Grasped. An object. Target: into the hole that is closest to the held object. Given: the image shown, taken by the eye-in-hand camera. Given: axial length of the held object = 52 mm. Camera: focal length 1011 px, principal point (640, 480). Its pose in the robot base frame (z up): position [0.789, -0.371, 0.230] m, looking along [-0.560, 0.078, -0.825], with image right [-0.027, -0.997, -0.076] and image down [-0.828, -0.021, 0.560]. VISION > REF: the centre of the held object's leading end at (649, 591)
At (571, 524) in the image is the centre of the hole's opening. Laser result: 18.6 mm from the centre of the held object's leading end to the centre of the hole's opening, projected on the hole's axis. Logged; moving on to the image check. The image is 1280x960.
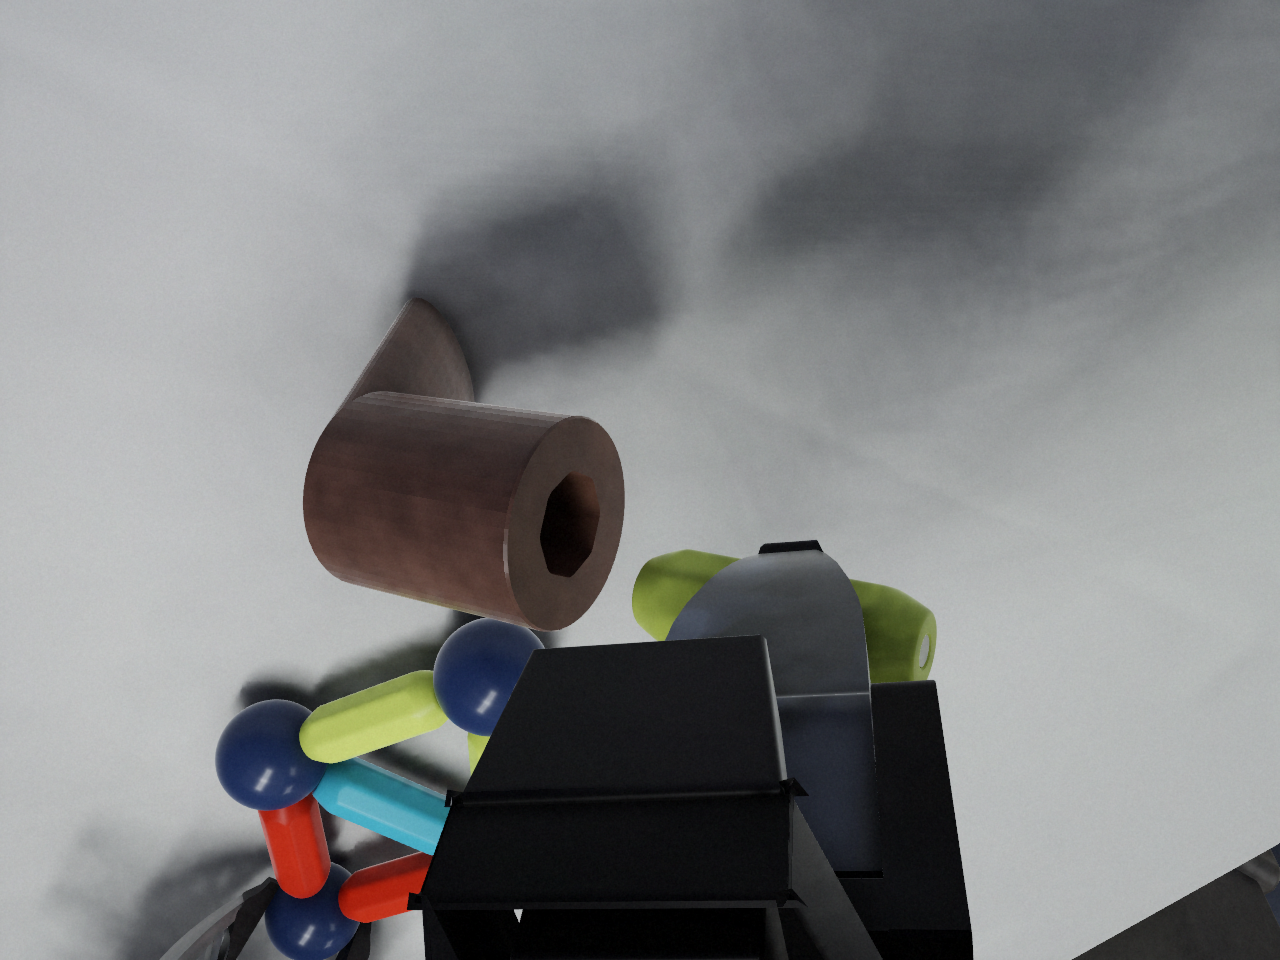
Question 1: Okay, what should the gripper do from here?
Tilt the object's back end 4 degrees away from the camera, pivoting on its leading end. Shift the object 10 mm up in the image and 2 mm toward the camera. Then slide it straight in.

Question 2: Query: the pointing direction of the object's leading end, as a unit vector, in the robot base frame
[-0.17, 0.88, -0.44]

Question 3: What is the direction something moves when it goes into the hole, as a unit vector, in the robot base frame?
[-0.13, 0.91, -0.40]

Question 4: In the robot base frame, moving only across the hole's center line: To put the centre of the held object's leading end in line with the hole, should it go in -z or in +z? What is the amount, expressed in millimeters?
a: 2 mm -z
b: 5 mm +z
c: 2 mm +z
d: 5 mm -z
d

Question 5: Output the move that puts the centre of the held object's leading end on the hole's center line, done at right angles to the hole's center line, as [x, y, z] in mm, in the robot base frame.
[8.5, -0.9, -4.8]

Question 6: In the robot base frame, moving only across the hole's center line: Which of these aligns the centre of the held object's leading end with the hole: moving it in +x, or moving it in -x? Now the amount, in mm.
+x, 9 mm
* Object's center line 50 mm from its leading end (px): (912, 648)
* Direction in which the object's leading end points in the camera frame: [-0.84, -0.12, 0.53]
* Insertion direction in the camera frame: [-0.87, -0.14, 0.47]
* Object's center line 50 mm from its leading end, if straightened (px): (917, 649)
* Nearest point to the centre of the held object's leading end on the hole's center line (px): (655, 540)
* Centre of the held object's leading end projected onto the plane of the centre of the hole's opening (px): (566, 574)
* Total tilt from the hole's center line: 4 degrees
